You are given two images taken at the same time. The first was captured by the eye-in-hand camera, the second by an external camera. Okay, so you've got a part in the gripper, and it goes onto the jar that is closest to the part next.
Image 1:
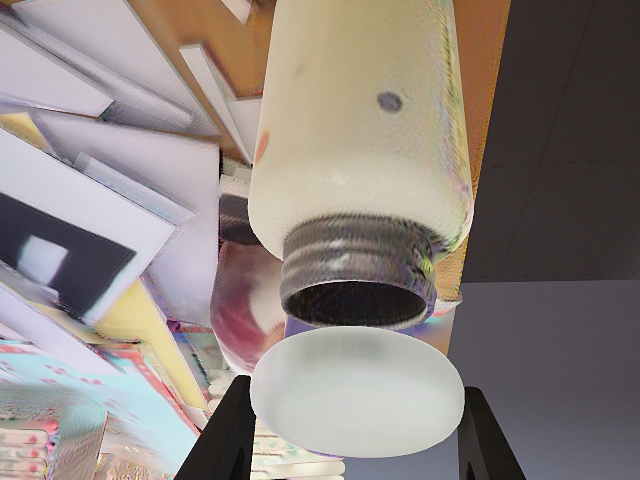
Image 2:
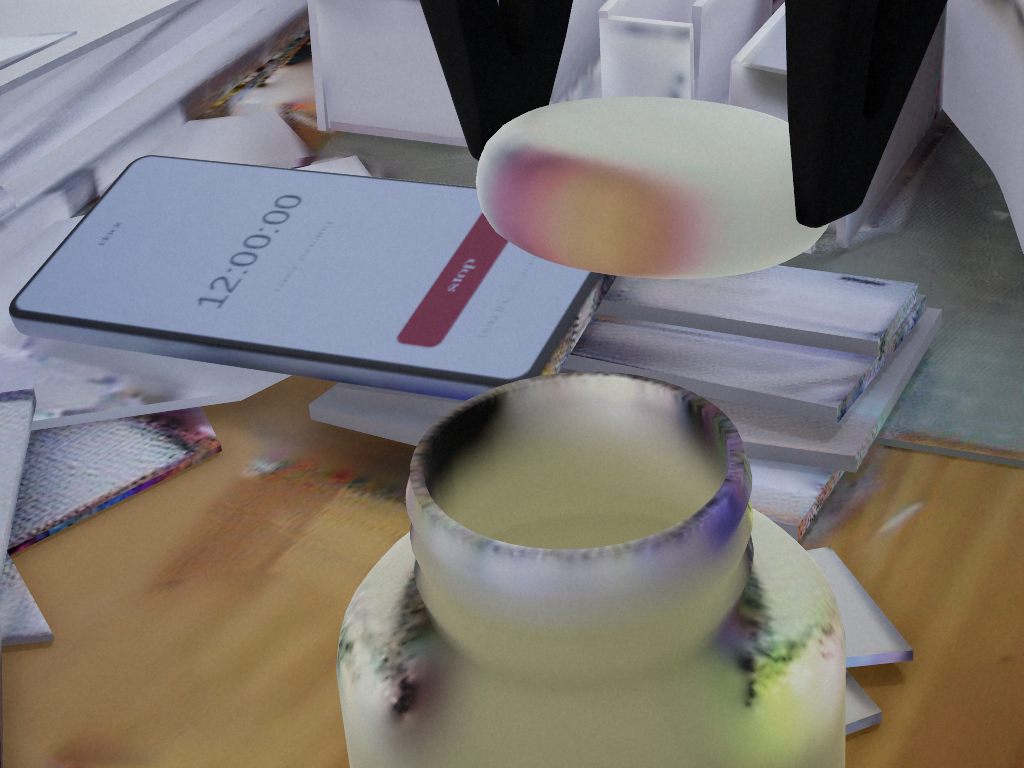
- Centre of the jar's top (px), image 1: (357, 309)
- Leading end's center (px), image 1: (356, 368)
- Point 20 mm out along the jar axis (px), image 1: (355, 373)
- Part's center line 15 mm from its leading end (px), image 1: (354, 429)
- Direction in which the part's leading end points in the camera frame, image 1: [0.08, -0.76, 0.64]
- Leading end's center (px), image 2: (652, 234)
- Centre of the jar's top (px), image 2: (576, 459)
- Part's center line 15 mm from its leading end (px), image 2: (658, 131)
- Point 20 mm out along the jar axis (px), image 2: (568, 337)
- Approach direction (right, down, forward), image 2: [0.07, 0.85, 0.52]
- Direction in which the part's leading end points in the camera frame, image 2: [-0.03, 0.93, 0.36]
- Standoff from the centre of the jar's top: 24.6 mm
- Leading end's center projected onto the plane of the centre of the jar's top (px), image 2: (659, 380)
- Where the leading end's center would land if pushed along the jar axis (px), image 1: (358, 278)

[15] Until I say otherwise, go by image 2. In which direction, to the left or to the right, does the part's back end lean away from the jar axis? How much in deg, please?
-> Right, 6 degrees

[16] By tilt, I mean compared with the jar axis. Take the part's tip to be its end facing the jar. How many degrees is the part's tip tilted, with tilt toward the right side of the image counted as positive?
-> -6°

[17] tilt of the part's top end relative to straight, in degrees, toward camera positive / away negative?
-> -11°

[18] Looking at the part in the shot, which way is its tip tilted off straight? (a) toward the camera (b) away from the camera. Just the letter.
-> a

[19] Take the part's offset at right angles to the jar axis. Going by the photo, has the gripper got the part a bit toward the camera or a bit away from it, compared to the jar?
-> A bit away from the camera, 19.7 mm.

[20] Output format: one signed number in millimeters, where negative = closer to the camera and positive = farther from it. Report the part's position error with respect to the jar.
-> 19.7

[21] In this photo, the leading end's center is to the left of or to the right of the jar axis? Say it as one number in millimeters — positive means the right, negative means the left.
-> 12.6

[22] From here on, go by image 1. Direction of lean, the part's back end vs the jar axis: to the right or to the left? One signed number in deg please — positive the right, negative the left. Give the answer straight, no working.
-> -1

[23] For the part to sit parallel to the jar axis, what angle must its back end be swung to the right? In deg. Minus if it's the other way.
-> 1

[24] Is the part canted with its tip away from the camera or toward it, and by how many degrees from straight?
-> Tip away from the camera, 12°
